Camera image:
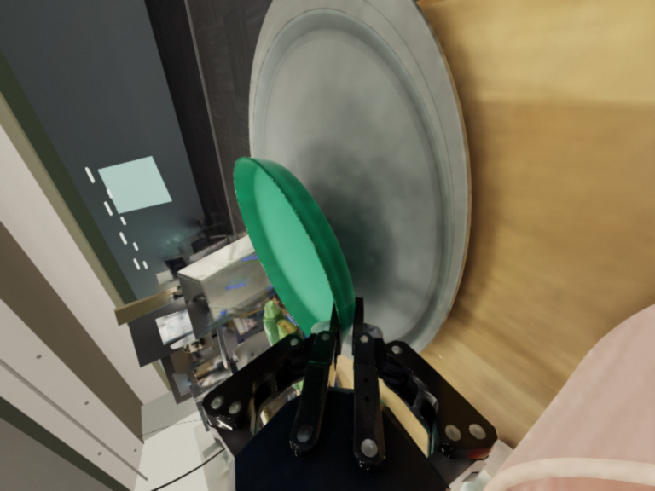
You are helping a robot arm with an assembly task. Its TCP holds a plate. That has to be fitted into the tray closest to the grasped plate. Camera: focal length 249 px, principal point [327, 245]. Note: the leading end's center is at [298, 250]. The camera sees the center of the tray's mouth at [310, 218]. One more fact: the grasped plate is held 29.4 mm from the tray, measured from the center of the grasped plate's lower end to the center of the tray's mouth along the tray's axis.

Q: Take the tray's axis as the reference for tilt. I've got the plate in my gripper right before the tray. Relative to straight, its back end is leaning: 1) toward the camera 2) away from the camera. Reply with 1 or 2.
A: 2
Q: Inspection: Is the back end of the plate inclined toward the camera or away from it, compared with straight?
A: The back end is inclined 2.8° away from the camera.
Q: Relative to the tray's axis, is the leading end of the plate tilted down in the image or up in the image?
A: up
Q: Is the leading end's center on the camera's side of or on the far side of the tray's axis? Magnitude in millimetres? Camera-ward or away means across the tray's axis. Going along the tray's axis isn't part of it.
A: Can't tell exactly from this view: probably between 22 mm to the camera's side and 12 mm to the camera's side. A closer look or another angle would help.
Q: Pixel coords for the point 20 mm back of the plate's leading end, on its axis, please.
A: [280, 259]
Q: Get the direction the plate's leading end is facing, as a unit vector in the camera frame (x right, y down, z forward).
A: [0.81, -0.41, 0.42]
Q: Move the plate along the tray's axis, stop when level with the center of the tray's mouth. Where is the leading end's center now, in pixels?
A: [324, 241]
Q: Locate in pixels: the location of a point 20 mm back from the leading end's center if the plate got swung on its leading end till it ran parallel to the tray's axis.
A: [279, 256]
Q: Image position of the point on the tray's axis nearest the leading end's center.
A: [284, 225]
